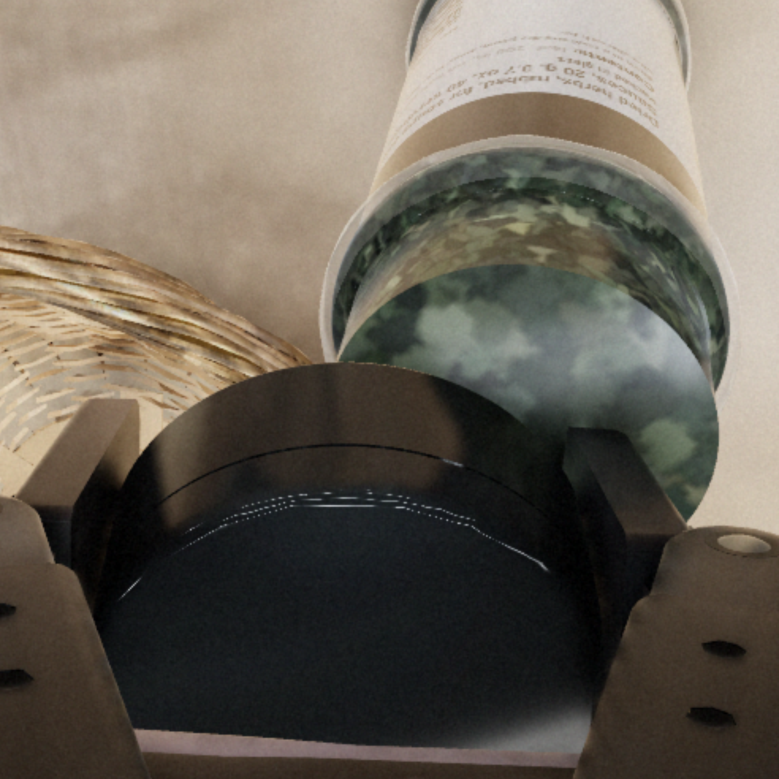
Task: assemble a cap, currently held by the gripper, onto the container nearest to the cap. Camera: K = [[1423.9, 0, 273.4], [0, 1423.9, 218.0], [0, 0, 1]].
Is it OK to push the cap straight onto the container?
No. Swing the cap's tail end 9° to the left, pivoting on its leading end. Shift the cap 16 mm to the right and 11 mm toward the viewer. Then push it straight on.
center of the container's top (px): (516,435)
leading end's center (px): (346,560)
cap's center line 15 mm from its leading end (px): (346,665)
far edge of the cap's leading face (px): (324,730)
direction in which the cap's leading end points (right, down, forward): [0.04, -0.46, 0.89]
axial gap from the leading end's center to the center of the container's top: 11 mm
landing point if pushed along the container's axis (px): (361,492)
